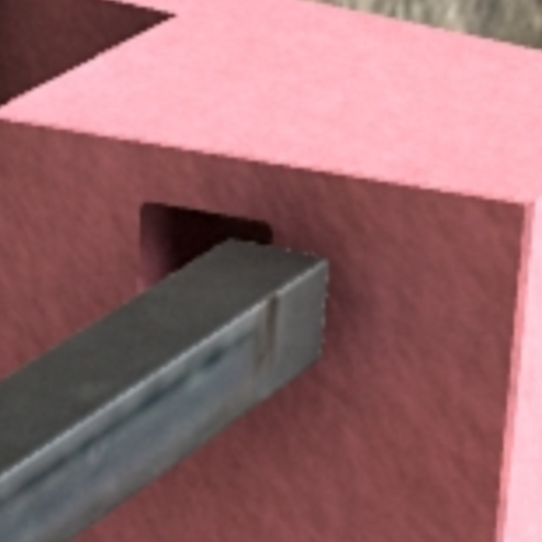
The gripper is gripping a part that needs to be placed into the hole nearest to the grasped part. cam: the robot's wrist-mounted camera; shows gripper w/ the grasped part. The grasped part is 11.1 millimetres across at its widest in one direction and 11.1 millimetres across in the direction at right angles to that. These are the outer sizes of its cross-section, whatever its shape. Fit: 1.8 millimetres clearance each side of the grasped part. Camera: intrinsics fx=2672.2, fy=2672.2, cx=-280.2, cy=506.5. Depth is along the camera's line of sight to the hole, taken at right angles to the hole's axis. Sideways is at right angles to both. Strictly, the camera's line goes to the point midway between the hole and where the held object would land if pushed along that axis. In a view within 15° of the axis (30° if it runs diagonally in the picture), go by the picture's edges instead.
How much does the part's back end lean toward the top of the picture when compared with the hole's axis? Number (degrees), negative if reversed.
1
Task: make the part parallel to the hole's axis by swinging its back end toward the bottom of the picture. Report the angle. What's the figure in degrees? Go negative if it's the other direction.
1
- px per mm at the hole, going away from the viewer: 8.5
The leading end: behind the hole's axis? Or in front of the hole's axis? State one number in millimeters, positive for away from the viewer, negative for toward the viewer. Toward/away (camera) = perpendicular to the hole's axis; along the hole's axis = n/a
-6.6
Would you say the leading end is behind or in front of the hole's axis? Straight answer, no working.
in front
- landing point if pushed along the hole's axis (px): [282, 293]
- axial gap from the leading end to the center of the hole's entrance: 1.7 mm
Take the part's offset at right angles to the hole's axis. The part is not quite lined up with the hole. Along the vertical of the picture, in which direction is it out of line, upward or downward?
Downward
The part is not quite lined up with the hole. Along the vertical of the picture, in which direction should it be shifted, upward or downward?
Upward
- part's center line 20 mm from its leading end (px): [180, 362]
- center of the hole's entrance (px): [203, 279]
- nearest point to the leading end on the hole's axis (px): [195, 285]
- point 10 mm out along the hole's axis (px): [157, 311]
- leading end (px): [275, 298]
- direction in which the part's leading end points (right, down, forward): [0.59, -0.35, 0.72]
